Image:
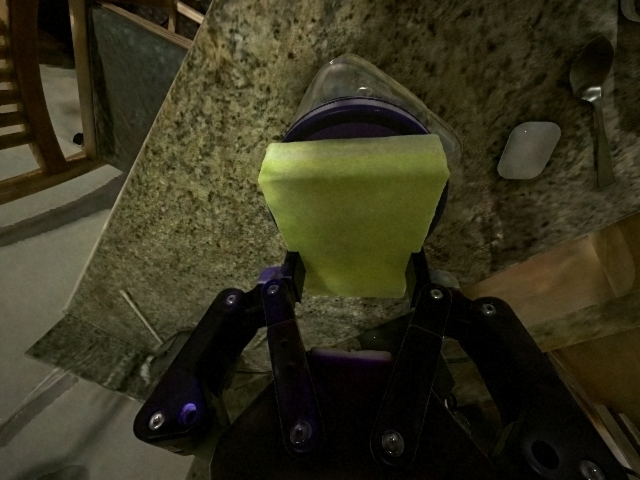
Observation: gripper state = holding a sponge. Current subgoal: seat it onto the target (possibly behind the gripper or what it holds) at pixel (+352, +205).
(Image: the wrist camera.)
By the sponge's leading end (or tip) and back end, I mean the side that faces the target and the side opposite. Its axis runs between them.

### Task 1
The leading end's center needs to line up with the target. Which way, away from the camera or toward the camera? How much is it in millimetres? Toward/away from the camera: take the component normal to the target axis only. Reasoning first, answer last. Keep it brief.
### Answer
Leading end at [352, 225], target at [352, 205]
Gap along the axis ≈ 19.9 mm
Pushed straight on, it lands at [353, 207]
Its miss has a component of 2.0 px away from the camera
Scale that way ≈ 1.38 px/mm
Offset = 2.0 / 1.38 = 1.4 mm
Answer: toward, 1.4 mm

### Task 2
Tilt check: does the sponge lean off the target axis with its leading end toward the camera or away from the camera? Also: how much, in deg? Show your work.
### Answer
If it were straight, the sponge would be seen about 34° from end-on
It's seen about 53° from end-on
Its back end leans 53 - 34 = 19° away from the camera, so its leading end points toward the camera
Answer: toward, 19°

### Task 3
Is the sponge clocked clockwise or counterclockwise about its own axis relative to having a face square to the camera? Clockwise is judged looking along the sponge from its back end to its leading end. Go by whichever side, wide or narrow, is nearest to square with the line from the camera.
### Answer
counterclockwise

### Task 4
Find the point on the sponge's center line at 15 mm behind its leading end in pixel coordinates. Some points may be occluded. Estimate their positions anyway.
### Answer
[352, 247]

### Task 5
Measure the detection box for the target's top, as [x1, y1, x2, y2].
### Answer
[266, 108, 448, 270]

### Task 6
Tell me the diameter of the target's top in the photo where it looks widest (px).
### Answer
182 px

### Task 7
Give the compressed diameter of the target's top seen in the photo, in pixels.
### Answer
162 px

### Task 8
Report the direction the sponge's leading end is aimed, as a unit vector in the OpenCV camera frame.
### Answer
[0.08, -0.83, 0.55]

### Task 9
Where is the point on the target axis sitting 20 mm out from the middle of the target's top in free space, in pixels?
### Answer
[351, 223]

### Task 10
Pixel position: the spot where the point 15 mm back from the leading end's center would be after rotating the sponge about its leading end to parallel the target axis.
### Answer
[351, 240]
